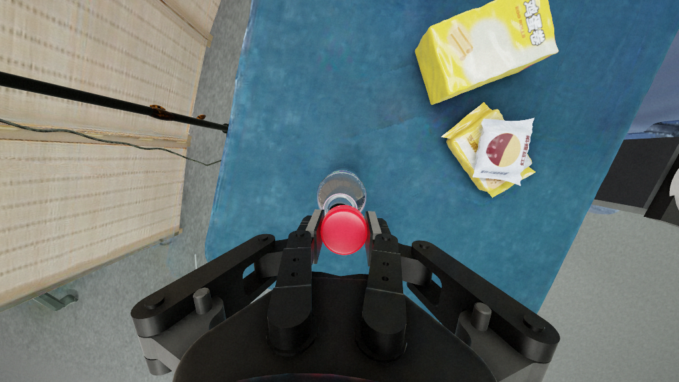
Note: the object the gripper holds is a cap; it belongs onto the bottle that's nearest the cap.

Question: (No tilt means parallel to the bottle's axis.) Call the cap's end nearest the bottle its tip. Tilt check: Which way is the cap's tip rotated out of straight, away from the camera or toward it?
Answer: The tip is rotated 5.8° away from the camera.
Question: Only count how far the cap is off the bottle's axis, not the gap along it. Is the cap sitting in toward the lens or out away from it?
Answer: in
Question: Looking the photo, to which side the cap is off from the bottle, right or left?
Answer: Right
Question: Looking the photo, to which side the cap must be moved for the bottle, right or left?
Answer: Left
